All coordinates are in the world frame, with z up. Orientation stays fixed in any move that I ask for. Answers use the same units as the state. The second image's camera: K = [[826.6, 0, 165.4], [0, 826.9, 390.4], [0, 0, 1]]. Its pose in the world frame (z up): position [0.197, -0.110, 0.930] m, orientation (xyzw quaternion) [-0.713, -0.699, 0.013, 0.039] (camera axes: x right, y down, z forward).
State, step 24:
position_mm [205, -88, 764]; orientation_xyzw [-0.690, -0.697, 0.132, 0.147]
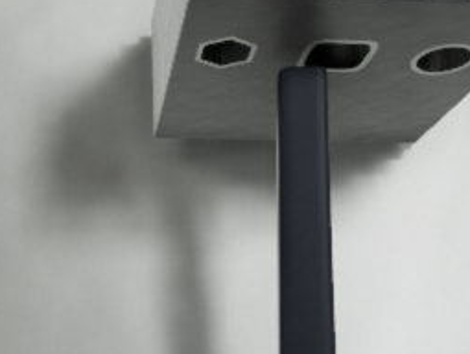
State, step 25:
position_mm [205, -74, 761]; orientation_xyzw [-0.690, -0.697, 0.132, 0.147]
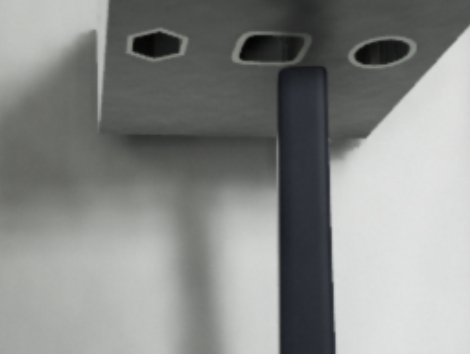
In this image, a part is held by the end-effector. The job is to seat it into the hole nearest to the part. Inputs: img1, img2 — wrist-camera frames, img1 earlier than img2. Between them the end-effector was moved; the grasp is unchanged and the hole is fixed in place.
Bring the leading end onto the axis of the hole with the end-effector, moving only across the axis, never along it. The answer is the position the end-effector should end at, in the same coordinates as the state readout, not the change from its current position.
[205, -80, 764]
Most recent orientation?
[-0.690, -0.697, 0.132, 0.147]
